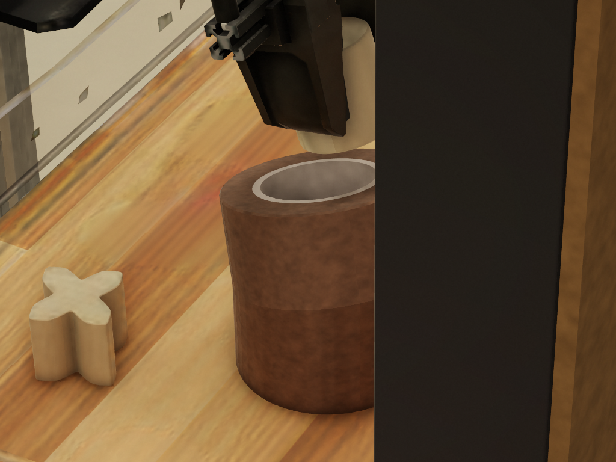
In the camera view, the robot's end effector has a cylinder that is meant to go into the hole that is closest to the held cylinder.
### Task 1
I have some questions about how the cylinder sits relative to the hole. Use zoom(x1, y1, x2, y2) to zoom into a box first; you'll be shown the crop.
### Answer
zoom(130, 0, 510, 380)
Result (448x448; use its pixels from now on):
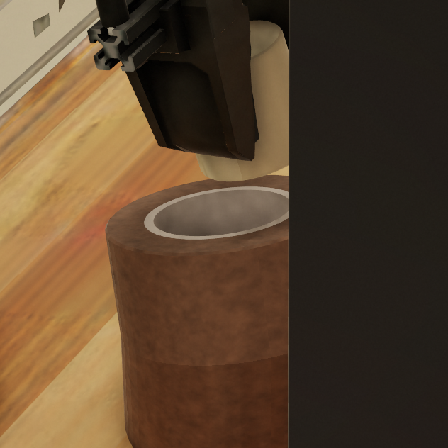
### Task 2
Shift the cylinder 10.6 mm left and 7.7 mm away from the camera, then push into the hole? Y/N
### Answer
No. Swing the cylinder's back end 9 degrees right and 6 degrees away from the camera, pivoting on its leading end. Then make that move, and guide it straight in.
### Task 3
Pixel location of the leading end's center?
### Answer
(258, 154)
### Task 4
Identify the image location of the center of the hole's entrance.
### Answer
(222, 212)
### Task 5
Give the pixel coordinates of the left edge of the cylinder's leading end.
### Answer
(201, 171)
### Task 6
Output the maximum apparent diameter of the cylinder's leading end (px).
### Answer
119
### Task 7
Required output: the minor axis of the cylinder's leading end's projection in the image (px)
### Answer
46
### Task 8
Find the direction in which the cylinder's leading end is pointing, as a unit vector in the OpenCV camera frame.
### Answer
[0.28, 0.86, 0.42]
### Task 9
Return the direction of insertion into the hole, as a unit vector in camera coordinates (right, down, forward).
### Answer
[0.13, 0.94, 0.33]
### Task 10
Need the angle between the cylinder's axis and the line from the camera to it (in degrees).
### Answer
67
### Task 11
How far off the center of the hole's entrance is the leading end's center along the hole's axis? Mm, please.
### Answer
16.0 mm
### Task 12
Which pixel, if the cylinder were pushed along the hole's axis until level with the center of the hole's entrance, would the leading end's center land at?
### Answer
(265, 216)
